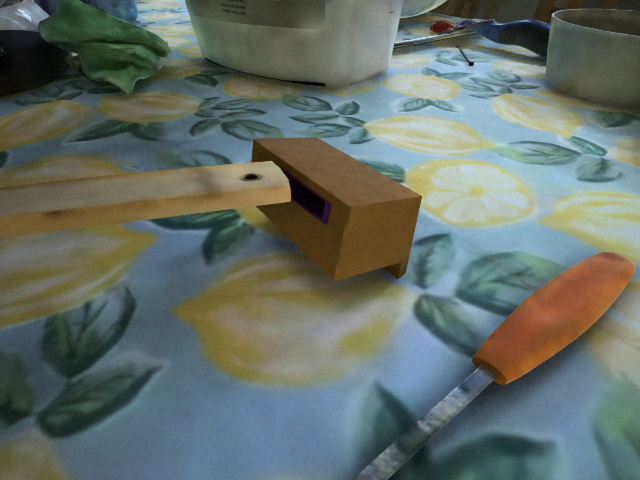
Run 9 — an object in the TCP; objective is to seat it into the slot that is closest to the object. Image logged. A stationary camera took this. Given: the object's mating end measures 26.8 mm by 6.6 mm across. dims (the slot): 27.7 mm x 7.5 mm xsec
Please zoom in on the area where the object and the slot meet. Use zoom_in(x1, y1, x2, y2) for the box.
zoom_in(10, 10, 370, 370)
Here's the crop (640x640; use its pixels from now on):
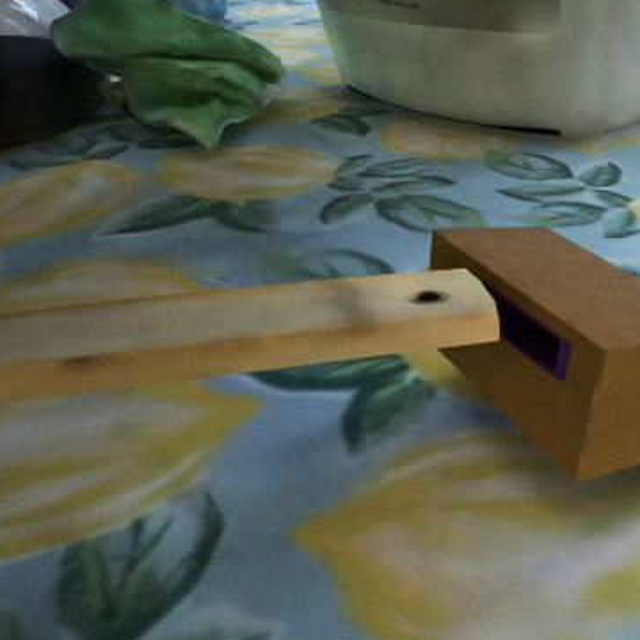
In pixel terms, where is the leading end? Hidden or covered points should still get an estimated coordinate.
(488, 302)
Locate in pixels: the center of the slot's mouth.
(520, 329)
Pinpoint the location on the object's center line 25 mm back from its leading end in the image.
(367, 315)
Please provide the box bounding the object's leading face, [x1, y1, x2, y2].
[473, 271, 506, 335]
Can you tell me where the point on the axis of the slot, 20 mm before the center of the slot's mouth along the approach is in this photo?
(433, 340)
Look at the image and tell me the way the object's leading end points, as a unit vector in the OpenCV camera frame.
[0.94, -0.15, 0.32]
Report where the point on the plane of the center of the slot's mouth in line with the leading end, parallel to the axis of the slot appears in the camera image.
(505, 300)
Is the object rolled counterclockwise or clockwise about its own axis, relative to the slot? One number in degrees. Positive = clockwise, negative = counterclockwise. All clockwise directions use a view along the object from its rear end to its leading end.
-2
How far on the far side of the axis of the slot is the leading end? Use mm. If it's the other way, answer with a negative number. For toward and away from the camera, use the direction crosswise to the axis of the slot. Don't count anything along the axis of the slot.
4
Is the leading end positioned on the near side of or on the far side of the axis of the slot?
far side
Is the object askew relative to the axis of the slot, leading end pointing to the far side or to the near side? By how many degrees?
16 degrees to the near side
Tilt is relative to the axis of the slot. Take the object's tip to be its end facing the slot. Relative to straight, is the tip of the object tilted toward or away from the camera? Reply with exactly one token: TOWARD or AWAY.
TOWARD
